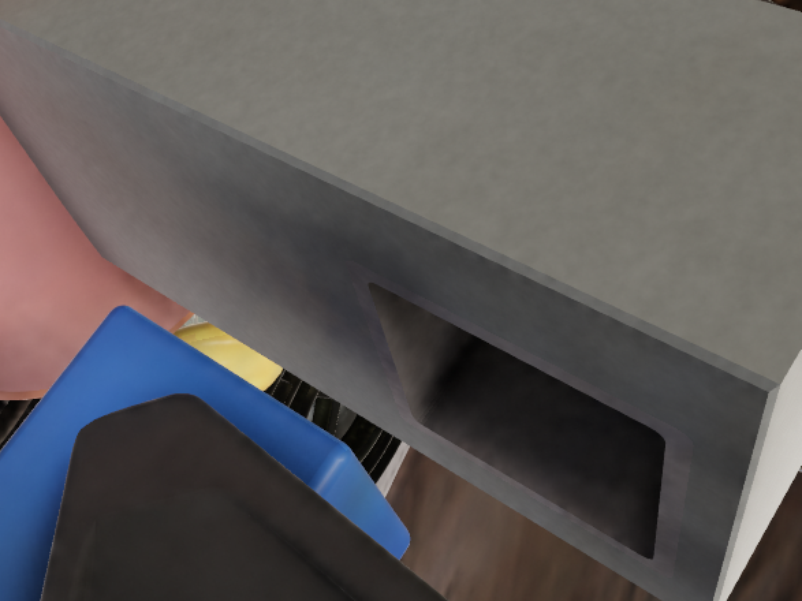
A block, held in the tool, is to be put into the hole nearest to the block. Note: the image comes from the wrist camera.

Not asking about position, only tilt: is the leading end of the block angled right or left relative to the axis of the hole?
Left

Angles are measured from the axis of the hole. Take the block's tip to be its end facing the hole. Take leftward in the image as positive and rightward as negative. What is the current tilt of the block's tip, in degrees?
2.2°

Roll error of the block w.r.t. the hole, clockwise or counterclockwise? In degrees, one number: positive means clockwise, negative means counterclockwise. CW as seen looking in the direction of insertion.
1.1

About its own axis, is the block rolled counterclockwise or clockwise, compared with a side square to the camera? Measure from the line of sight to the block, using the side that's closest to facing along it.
Counterclockwise

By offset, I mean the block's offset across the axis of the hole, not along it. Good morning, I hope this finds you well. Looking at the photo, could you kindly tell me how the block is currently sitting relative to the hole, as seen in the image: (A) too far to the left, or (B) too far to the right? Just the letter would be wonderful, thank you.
A

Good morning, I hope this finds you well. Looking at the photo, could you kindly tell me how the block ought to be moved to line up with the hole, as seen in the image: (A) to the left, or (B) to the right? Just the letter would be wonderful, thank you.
B

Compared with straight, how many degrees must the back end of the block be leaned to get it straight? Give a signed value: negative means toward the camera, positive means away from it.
-4.7°

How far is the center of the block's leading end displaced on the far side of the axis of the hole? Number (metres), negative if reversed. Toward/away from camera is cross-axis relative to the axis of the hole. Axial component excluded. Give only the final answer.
-0.0021

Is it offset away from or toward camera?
Toward
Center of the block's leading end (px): (273, 422)
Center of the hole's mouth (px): (515, 426)
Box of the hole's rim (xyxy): [365, 278, 666, 562]
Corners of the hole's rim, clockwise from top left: (365, 278), (666, 436), (653, 562), (413, 419)
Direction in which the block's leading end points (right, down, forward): [0.58, -0.77, 0.27]
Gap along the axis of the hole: 0.0158 m
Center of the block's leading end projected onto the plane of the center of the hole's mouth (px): (363, 307)
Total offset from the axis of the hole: 0.0202 m
